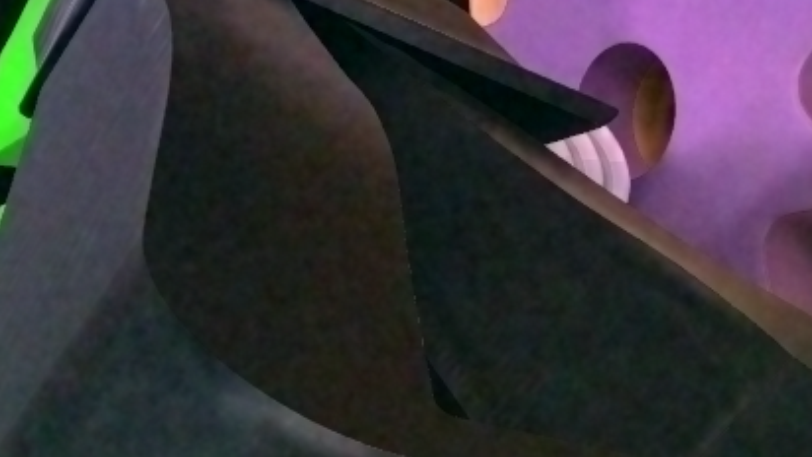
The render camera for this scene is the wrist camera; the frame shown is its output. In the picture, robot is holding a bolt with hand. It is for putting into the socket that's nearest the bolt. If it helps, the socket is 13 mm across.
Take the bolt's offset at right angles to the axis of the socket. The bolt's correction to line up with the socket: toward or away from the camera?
Away
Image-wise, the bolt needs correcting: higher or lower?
Higher
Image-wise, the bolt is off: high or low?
Low
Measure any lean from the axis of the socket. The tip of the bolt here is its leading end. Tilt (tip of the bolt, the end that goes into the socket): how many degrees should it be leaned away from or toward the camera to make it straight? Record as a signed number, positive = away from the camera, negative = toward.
-7°
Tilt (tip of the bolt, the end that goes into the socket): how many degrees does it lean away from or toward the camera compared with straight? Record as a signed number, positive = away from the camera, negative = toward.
7°
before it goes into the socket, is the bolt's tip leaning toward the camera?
no
